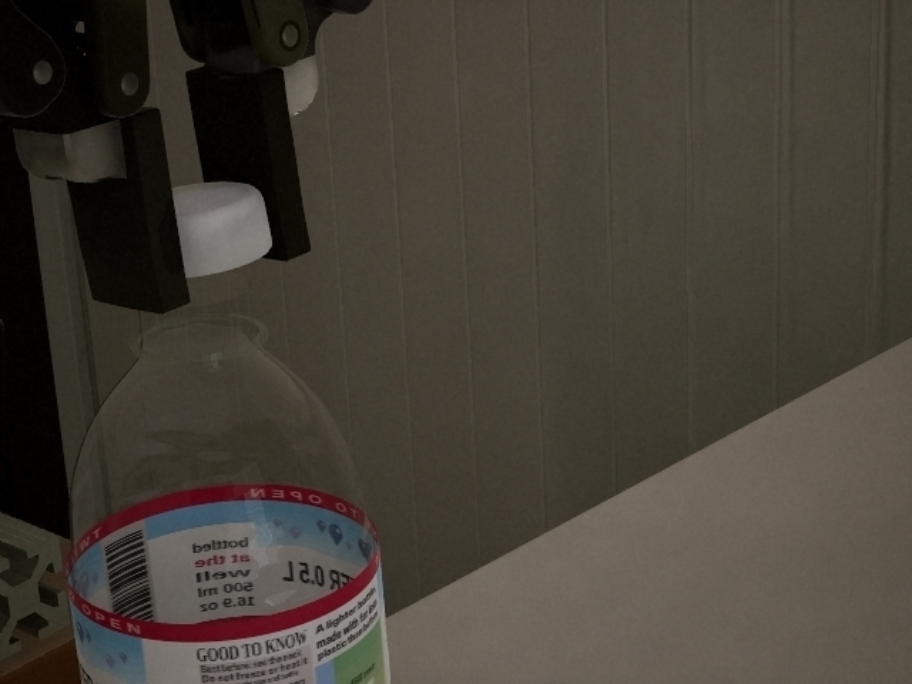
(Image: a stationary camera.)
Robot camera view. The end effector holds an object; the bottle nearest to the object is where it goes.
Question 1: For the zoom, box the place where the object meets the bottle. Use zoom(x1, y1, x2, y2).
zoom(90, 130, 310, 350)
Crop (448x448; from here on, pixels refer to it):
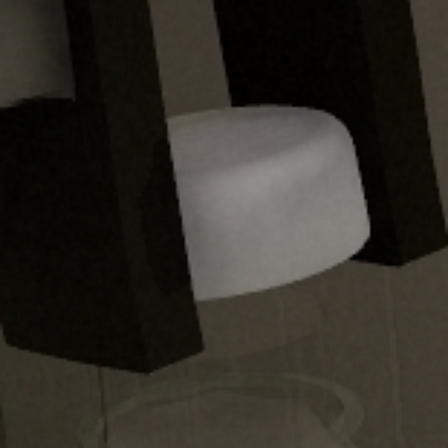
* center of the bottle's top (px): [210, 321]
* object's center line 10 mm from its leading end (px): [207, 158]
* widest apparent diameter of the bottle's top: 234 px
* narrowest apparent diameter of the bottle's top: 73 px
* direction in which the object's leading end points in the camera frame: [0.13, 0.94, 0.32]
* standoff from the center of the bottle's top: 0.65 cm
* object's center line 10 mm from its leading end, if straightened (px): [215, 158]
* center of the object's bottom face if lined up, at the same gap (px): [204, 258]
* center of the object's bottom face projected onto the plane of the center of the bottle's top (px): [231, 321]
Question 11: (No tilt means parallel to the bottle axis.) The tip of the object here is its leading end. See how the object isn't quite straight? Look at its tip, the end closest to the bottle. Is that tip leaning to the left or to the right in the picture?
Right
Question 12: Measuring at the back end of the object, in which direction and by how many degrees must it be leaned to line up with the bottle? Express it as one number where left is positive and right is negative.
-4.3°
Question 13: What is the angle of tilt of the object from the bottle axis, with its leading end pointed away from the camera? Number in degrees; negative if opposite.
-2.1
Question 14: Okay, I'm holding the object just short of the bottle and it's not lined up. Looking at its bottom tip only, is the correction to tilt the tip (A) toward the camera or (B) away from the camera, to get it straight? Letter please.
B
